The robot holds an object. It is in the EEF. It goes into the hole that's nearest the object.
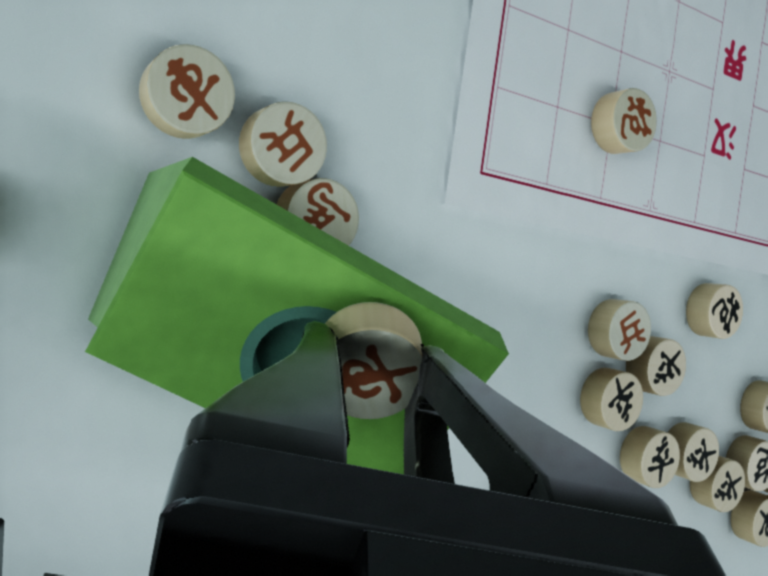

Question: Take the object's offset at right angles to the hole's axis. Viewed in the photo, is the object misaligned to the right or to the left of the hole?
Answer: Right
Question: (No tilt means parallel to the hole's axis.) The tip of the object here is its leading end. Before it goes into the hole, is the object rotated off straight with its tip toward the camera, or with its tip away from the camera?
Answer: It's rotated with its tip toward the camera.
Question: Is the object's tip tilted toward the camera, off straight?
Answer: Yes.
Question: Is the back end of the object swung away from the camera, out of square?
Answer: Yes
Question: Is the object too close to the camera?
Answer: Yes.
